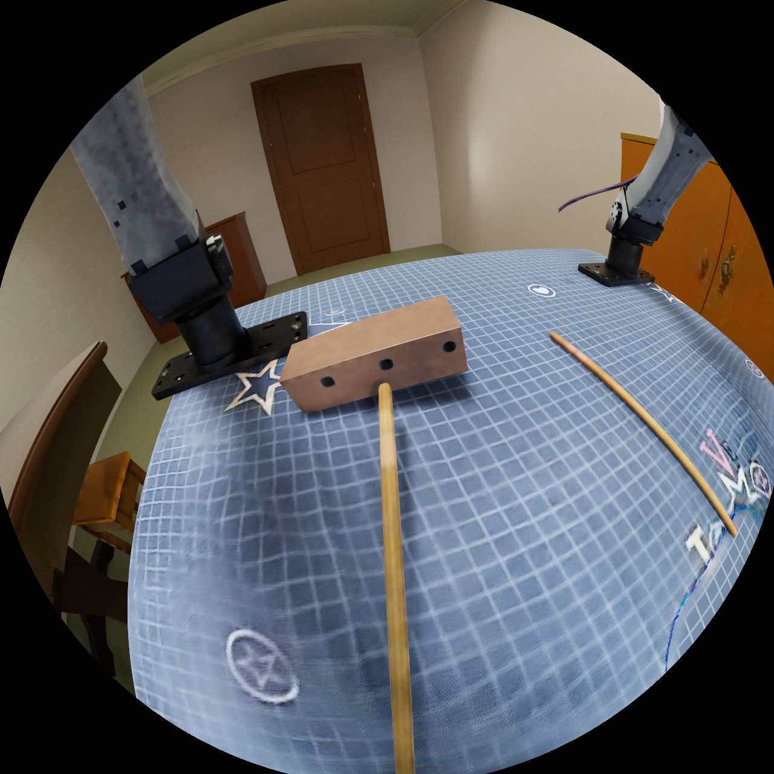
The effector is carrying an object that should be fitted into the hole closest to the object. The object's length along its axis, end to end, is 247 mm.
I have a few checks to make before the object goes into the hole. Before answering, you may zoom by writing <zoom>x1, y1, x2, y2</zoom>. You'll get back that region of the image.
<zoom>340, 340, 440, 440</zoom>
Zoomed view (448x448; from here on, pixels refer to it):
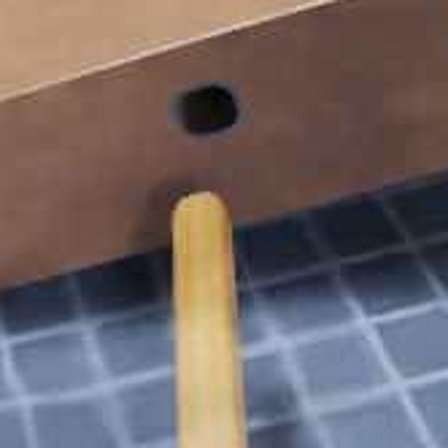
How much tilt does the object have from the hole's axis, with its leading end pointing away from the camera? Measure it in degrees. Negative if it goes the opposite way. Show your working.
Leading end at (200, 205)
30 mm back along its center line: (209, 386)
If it were straight, that would be at (212, 389)
The difference has a component of 2.8 px towards the camera
At about 5.48 px/mm, that's 2.8 / 5.48 = 0.5 mm
Its tail end leans asin(0.5 / 30) = 1° that way, so its leading end points away from the camera
Final answer: 1
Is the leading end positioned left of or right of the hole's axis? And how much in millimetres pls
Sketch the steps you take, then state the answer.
Leading end at (200, 205), hole at (207, 110)
Gap along the axis ≈ 15.7 mm
Pushed straight in, it lands at (196, 127)
Its miss has a component of 12.5 px left
Scale that way ≈ 7.26 px/mm
Offset = 12.5 / 7.26 = 1.7 mm
Final answer: Left, 1.7 mm
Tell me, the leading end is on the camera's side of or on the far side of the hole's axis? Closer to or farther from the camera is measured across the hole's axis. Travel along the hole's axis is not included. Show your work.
Leading end at (200, 205), hole at (207, 110)
Gap along the axis ≈ 15.7 mm
Pushed straight in, it lands at (196, 127)
Its miss has a component of 15.9 px away from the camera
Scale that way ≈ 5.6 px/mm
Offset = 15.9 / 5.6 = 2.8 mm
Final answer: Far side
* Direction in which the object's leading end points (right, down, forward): [-0.04, -0.68, 0.73]
